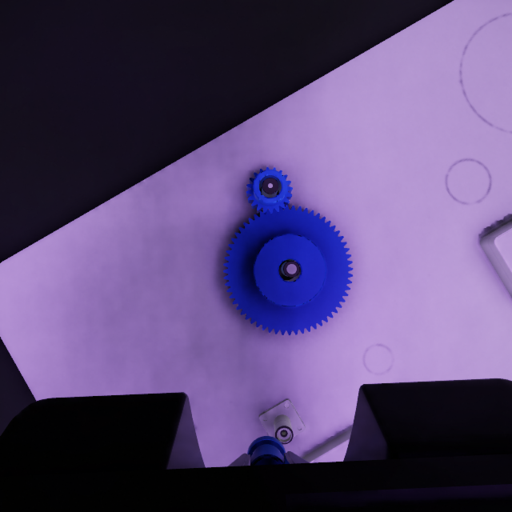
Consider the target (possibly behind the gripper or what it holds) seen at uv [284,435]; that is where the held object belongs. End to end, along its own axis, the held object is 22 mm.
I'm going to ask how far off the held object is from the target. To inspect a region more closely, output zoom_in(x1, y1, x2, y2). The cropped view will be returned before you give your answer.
zoom_in(220, 390, 340, 510)
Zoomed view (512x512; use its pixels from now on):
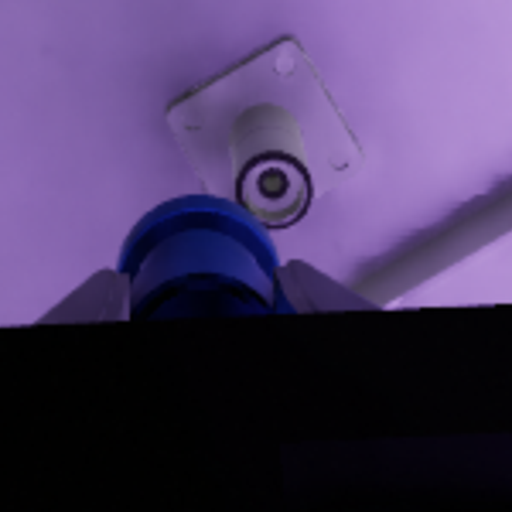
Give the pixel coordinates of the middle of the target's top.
(274, 192)
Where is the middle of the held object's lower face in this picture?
(198, 275)
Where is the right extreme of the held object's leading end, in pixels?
(281, 266)
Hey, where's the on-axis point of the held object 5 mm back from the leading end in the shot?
(199, 301)
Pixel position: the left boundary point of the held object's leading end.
(115, 284)
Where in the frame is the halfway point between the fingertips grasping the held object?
(193, 310)
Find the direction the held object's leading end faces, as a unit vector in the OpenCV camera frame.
[0.00, 0.03, 1.00]
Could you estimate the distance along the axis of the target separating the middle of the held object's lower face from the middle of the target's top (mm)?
33.4 mm
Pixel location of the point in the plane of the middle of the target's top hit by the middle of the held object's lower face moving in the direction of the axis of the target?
(190, 135)
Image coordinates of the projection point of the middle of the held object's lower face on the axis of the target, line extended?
(299, 343)
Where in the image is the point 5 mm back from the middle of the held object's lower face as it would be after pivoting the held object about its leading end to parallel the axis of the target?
(199, 301)
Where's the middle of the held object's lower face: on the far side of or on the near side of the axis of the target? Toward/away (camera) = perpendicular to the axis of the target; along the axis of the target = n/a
near side
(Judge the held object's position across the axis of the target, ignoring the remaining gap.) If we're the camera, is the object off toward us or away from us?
toward us
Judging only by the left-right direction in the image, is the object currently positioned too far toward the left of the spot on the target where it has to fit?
Yes
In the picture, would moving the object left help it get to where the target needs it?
No
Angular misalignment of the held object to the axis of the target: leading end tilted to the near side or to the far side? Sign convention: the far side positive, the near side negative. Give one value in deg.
0
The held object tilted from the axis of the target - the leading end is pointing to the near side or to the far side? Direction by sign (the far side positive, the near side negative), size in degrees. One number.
0
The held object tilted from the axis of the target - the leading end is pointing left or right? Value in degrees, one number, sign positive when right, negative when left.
0
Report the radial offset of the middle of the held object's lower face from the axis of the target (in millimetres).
10.8 mm
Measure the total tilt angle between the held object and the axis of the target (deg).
0°
